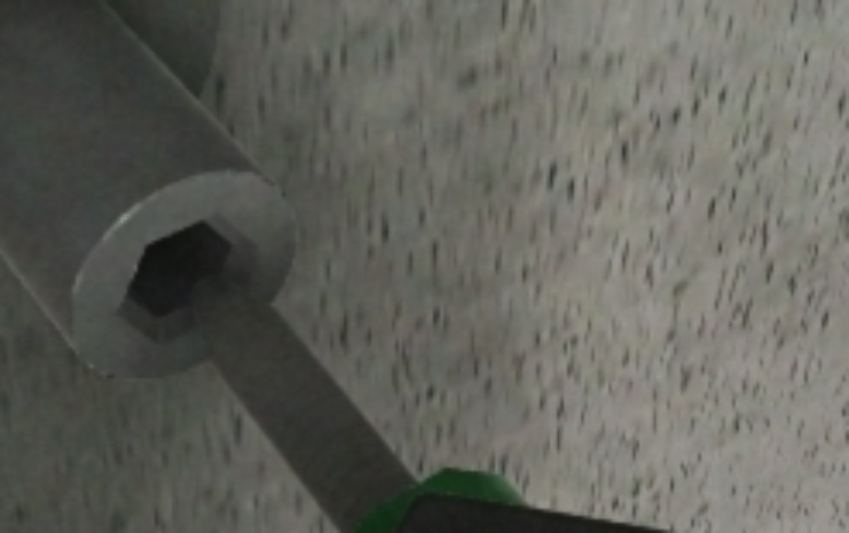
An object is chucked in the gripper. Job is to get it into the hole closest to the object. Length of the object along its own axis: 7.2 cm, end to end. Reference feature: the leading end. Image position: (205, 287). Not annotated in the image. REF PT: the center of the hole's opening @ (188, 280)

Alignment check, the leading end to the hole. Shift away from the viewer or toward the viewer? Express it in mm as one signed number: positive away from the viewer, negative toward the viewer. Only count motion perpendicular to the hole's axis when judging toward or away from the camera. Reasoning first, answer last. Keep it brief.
Leading end at (205, 287), hole at (188, 280)
Gap along the axis ≈ 3.2 mm
Pushed straight in, it lands at (186, 265)
Its miss has a component of 12.6 px toward the viewer
Scale that way ≈ 7.69 px/mm
Offset = 12.6 / 7.69 = 1.6 mm
Final answer: 1.6
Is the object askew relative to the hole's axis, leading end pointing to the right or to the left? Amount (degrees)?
Right, 2°
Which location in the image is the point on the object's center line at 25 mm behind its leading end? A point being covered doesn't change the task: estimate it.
(363, 487)
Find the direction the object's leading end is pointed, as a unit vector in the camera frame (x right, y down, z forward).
[-0.59, -0.59, 0.55]
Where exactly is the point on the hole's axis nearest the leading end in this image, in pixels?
(207, 302)
